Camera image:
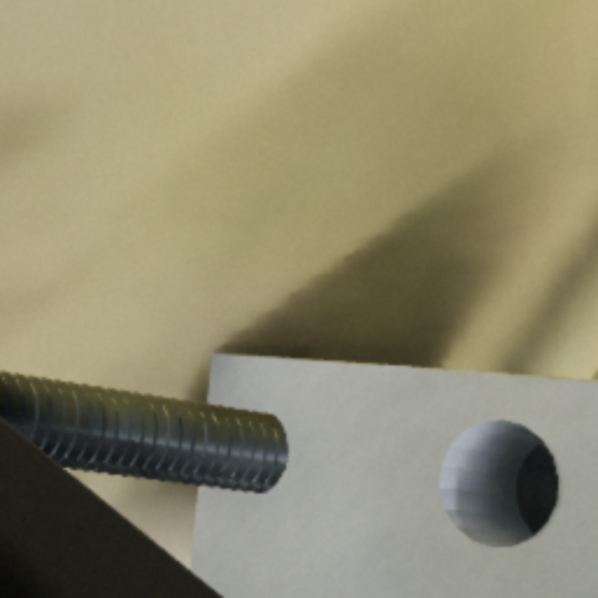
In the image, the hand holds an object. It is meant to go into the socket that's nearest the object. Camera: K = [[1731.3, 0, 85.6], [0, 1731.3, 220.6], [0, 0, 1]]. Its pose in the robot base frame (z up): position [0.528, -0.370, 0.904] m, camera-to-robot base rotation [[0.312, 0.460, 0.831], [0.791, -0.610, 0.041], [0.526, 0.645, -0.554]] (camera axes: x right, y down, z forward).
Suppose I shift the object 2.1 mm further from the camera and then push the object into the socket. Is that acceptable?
No. That move goes the wrong way. Swing the object's back end 19° nearer to the camera, pivoting on its leading end. Shift the object 2.1 mm nearer to the camera. Then push it straight in.

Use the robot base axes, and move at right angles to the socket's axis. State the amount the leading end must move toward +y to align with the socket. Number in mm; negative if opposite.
1.1

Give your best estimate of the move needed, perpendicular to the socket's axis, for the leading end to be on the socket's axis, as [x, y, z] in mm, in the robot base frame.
[-0.5, 1.1, 1.7]

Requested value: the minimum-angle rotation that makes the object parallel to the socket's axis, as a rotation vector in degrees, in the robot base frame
[-6, 14, -11]
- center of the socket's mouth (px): (498, 483)
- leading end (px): (267, 453)
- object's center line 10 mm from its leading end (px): (135, 434)
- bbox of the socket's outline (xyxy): [440, 419, 558, 547]
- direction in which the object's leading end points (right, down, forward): [0.83, 0.18, 0.53]
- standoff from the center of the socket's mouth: 28.8 mm
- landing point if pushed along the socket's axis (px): (472, 478)
